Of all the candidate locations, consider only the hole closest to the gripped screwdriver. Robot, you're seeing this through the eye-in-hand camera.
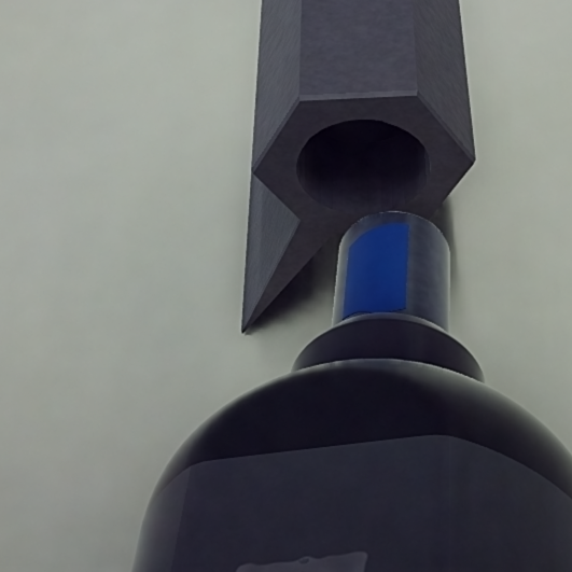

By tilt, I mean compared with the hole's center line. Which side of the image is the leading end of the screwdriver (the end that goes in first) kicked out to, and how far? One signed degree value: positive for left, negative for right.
-4°
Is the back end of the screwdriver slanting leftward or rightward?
It slants leftward.
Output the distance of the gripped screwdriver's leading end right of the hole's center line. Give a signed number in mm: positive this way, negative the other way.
2.8
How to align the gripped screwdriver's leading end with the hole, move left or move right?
Left
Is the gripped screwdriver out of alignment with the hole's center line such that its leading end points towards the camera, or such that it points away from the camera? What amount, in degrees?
Away, 7 degrees
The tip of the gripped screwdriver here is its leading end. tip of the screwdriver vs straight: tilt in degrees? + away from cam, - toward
+7°
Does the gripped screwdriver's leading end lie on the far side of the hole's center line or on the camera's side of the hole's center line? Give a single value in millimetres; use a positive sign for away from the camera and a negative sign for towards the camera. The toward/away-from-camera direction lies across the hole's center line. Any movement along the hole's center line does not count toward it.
-6.0
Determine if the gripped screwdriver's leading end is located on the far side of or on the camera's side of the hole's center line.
Camera's side
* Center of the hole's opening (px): (363, 168)
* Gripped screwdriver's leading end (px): (394, 250)
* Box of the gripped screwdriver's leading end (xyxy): [339, 208, 449, 290]
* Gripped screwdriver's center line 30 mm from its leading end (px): (380, 520)
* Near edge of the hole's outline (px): (361, 119)
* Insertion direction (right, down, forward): [-0.01, -0.71, 0.70]
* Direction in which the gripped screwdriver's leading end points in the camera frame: [0.06, -0.62, 0.78]
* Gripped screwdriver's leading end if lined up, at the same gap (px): (365, 292)
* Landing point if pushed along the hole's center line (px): (389, 126)
